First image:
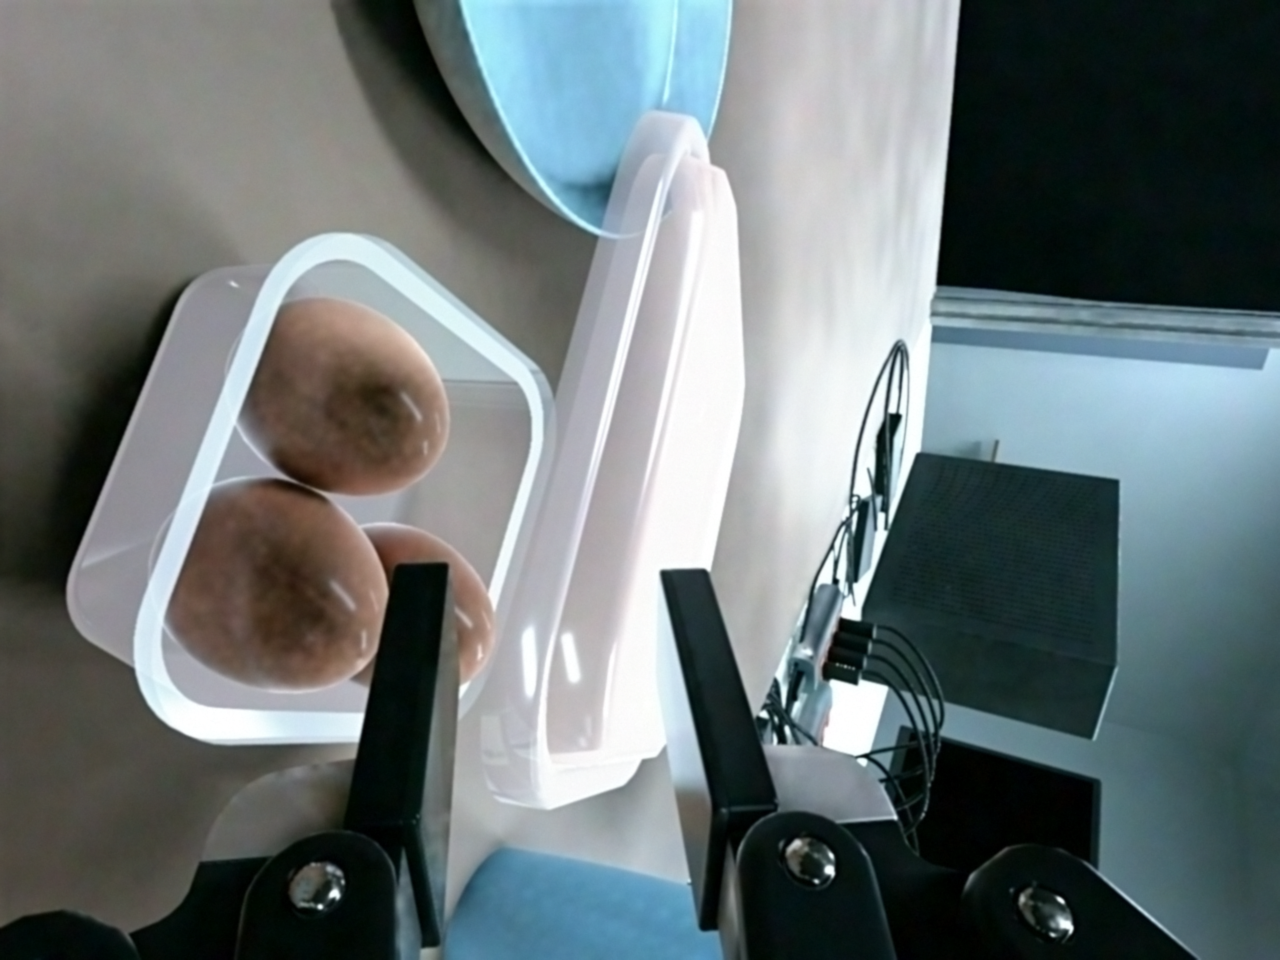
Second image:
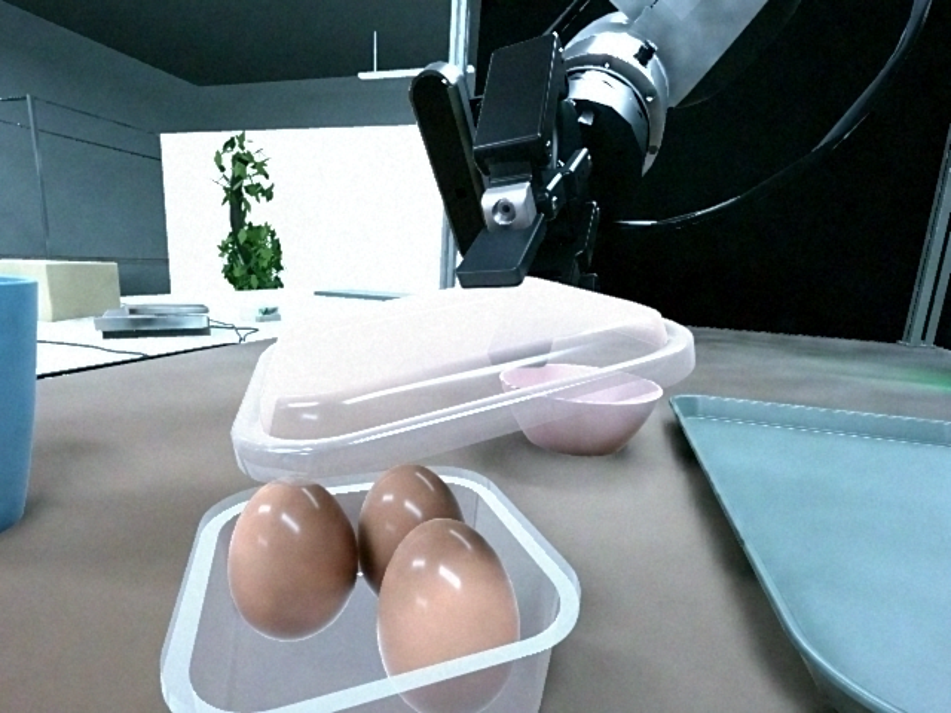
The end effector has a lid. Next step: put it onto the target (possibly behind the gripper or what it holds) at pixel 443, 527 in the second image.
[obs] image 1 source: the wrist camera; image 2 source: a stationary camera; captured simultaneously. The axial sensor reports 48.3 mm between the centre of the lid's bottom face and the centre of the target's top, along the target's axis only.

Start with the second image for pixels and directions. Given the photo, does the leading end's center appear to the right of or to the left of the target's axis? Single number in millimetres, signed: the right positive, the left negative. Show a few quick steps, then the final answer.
Leading end at (449, 358), target at (443, 527)
Gap along the axis ≈ 48.3 mm
Pushed straight on, it lands at (442, 516)
Its miss has a component of 1.3 px to the left
Scale that way ≈ 3.41 px/mm
Offset = 1.3 / 3.41 = 0.4 mm
Answer: -0.4
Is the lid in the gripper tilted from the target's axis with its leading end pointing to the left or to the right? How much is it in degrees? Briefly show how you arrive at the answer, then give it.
Leading end at (449, 358)
10 mm back along its center line: (443, 324)
If it were straight, that would be at (450, 323)
The difference has a component of 7.1 px to the left
At about 3.64 px/mm, that's 7.1 / 3.64 = 2.0 mm
Its back end leans asin(2.0 / 10) = 12° that way, so its leading end points to the right
Answer: 12 degrees right
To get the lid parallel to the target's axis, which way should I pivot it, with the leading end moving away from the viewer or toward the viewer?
toward
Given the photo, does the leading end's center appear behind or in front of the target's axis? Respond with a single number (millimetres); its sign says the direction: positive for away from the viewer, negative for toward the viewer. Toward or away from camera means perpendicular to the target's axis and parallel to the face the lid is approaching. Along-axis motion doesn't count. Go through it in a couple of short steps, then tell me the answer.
The second image: leading end at (449, 358), target at (443, 527)
The first image: leading end at (630, 494), target at (431, 432)
Let g be the gap along the axis, d the offset away from the second image's camera, and s the offset to the right in the second image
s ≈ -0.4 mm
In the second image it looks 44.4 mm out along the axis: 0.86 g + 0.51 d = 44.4
In the first image it looks 5.0 mm across the axis (down is positive): 0.85 d - 0.53 s = 5.0
Solving: g = 48.3 mm, d = 5.6 mm
Answer: 5.6
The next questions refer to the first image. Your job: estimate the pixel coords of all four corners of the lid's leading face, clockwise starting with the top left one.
(655, 31), (705, 367), (615, 775), (440, 818)
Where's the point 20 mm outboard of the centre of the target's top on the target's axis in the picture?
(511, 446)
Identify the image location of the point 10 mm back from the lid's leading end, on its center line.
(685, 504)
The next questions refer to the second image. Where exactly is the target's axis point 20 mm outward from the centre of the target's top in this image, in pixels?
(446, 461)
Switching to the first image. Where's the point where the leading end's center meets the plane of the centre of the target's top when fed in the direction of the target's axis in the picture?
(418, 455)
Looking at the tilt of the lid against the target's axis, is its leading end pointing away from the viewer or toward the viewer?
toward
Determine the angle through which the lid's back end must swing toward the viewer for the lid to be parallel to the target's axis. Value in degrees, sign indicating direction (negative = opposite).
13
